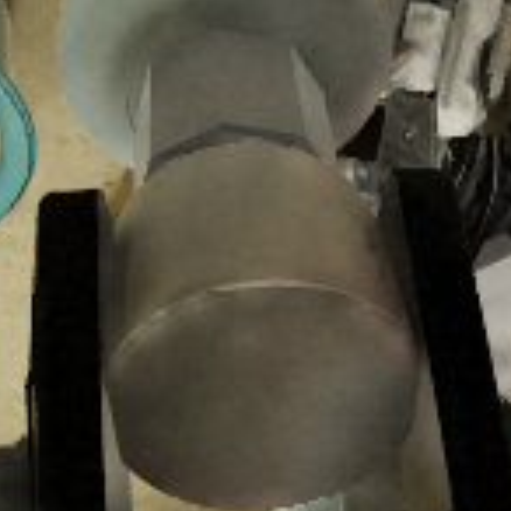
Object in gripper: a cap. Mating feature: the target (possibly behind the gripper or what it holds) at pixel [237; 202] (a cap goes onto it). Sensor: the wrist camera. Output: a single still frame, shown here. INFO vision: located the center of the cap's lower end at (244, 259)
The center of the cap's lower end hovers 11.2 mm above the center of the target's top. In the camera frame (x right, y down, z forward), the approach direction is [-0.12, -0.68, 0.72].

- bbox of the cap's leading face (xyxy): [109, 141, 379, 359]
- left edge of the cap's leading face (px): (109, 272)
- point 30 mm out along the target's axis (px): (255, 400)
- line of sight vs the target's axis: 45°
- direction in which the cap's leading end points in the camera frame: [-0.13, -0.51, 0.85]
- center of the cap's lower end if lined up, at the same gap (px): (243, 268)

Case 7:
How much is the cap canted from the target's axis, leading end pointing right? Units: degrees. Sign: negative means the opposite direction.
-1

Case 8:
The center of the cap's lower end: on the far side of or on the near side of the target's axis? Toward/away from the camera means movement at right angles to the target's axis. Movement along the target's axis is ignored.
near side

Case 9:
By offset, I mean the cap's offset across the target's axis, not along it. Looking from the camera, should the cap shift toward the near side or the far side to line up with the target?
Far side

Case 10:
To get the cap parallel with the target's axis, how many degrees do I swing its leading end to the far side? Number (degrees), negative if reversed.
-12

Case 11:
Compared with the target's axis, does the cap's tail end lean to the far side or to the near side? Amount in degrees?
near side, 12°
